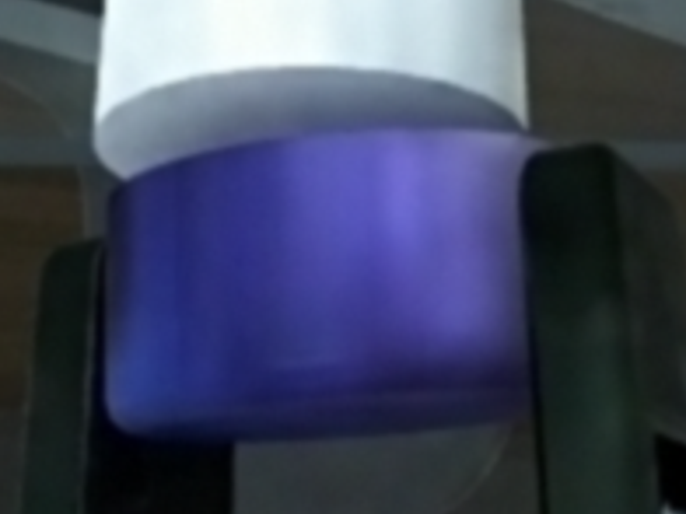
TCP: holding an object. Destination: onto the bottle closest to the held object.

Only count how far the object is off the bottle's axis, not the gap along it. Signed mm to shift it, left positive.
3.1 mm

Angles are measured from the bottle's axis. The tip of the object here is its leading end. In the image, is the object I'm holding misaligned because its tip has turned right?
No

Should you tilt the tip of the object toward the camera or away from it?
away

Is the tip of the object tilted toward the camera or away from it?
toward

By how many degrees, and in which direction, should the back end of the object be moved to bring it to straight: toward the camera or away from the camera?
5.3°, toward the camera
